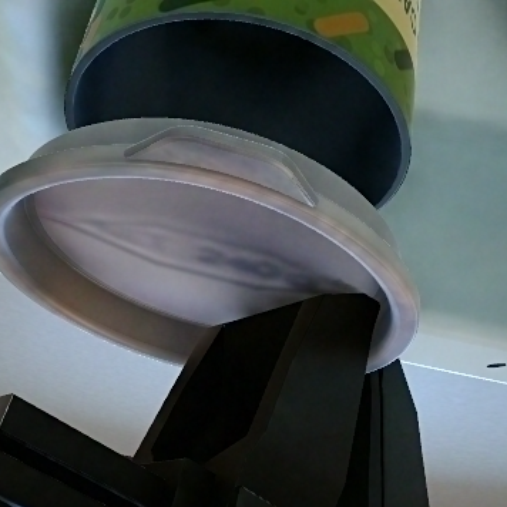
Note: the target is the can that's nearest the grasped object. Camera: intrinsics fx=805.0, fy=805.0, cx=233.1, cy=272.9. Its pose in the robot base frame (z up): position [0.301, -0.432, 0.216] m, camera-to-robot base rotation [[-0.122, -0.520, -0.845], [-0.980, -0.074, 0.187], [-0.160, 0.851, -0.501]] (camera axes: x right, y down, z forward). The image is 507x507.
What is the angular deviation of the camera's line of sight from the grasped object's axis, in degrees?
62.3
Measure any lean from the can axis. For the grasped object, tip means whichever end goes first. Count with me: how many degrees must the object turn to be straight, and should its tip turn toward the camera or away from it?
4.1 degrees, away from the camera.
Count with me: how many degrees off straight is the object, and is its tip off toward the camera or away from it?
4.1 degrees, toward the camera.
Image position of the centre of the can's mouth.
(234, 148)
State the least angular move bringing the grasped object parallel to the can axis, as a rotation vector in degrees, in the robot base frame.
[4, 3, 0]
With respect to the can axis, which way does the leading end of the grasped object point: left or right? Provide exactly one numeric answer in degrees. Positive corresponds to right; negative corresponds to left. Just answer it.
3.3
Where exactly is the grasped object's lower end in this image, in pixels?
(209, 241)
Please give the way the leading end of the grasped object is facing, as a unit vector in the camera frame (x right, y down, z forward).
[0.22, -0.87, 0.44]
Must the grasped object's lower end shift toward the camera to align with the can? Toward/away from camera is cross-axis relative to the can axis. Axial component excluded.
No
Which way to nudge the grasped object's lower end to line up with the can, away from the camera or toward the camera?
Away
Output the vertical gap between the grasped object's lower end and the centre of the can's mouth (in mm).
28.8
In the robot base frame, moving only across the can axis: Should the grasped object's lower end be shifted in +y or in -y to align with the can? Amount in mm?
2.5 mm +y
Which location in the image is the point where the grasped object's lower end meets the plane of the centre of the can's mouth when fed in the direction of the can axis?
(239, 99)
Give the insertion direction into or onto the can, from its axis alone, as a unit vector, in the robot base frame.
[0.00, 0.00, -1.00]
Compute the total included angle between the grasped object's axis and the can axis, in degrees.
5.3
